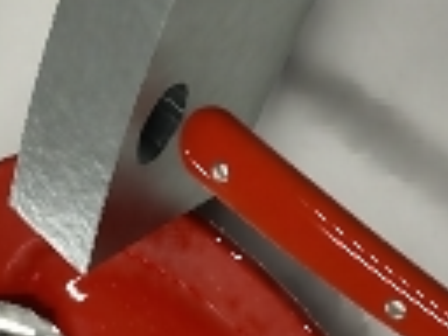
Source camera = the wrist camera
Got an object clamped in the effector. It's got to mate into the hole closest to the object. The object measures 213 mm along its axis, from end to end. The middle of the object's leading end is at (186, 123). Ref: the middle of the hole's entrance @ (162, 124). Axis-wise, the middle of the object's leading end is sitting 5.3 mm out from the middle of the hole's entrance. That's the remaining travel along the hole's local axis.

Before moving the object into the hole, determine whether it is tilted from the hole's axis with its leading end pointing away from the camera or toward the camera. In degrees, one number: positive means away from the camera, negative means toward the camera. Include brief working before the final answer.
If it were straight, the object would be seen about 66° from end-on
It's seen about 62° from end-on
Its tail end leans 66 - 62 = 4° toward the camera, so its leading end points away from the camera
So: +4

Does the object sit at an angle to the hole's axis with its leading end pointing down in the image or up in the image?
up
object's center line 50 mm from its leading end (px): (343, 252)
